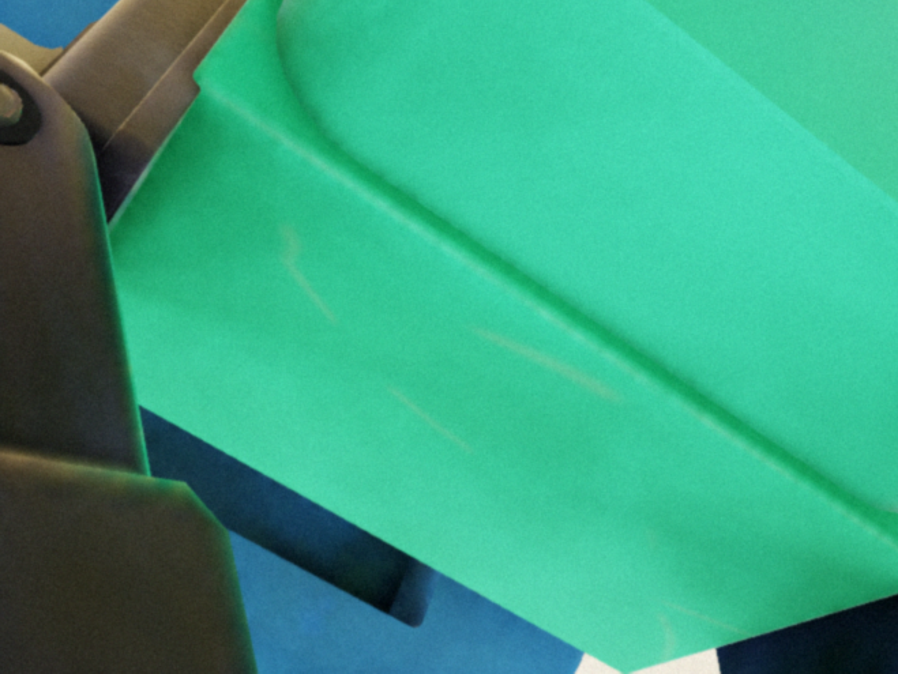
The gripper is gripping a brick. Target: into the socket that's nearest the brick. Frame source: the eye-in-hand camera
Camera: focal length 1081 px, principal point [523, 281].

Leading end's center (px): [413, 390]
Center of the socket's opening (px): [240, 368]
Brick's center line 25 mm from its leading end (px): [561, 277]
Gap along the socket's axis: 26.3 mm
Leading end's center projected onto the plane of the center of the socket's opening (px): [311, 449]
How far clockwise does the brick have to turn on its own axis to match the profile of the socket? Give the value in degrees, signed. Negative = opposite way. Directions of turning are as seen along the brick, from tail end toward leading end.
0
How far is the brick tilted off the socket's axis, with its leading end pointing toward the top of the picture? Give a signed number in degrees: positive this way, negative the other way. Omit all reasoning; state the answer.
-7
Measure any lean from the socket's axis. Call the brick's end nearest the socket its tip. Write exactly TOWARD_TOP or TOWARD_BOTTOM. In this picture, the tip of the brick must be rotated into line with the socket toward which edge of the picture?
TOWARD_TOP
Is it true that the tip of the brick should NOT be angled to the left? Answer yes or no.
yes
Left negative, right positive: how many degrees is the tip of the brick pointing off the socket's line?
-2°
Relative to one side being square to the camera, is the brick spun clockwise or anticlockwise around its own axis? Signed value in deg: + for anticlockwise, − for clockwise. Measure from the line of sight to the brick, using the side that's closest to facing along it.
26
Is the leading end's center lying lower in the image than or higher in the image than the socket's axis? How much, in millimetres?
Lower, 8.3 mm
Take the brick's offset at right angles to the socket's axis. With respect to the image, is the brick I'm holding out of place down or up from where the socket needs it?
down
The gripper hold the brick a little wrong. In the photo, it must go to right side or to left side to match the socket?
Left side
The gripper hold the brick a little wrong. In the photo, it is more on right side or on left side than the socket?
Right side
